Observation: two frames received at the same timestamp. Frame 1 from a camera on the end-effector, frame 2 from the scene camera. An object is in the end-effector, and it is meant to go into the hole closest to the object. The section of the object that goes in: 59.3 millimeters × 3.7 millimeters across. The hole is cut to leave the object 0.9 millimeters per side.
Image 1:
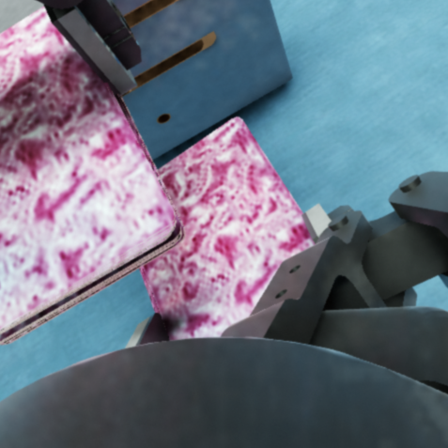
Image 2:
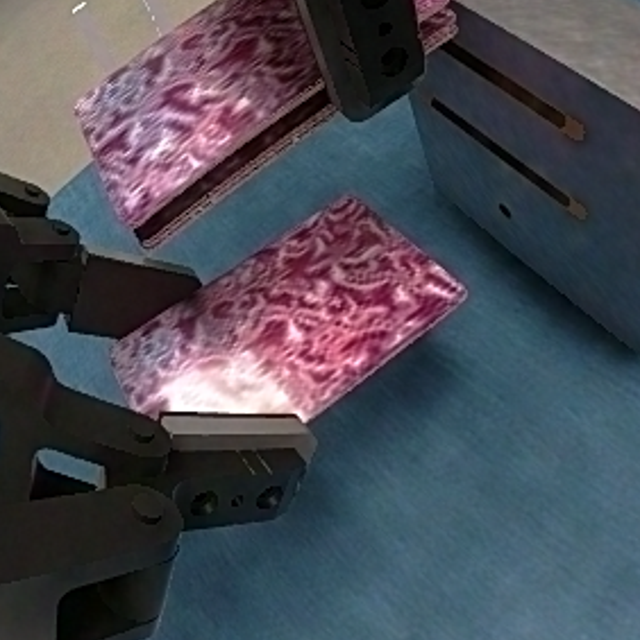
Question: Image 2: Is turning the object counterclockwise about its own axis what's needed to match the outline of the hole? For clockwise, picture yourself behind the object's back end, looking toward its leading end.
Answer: no
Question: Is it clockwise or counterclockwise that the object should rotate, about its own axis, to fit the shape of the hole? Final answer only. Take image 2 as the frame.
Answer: clockwise
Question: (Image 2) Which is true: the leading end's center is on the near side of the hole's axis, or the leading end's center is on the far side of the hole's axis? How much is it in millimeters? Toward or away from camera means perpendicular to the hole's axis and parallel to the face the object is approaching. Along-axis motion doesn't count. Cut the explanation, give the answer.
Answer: far side, 8.2 mm
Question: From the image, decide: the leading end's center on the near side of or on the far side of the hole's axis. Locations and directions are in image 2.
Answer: far side
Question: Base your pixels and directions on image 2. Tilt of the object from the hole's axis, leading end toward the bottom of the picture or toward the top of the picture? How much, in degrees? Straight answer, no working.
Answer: down, 5 degrees
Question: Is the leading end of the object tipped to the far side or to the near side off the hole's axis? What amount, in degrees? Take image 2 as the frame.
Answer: far side, 8 degrees
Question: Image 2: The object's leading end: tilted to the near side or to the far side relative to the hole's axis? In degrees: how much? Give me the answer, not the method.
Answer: far side, 8 degrees
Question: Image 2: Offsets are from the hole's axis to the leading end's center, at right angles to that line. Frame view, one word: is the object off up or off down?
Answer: down
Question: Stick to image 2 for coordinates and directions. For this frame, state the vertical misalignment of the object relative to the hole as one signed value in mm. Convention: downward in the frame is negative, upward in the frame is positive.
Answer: -5.4 mm
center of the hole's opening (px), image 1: (136, 82)
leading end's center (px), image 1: (176, 159)
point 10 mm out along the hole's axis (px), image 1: (145, 100)
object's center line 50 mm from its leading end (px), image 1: (226, 262)
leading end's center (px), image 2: (404, 239)
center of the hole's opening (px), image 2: (493, 147)
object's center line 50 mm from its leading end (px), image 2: (252, 341)
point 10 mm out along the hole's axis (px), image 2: (466, 167)
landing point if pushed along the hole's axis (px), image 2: (495, 169)
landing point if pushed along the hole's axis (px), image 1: (144, 96)
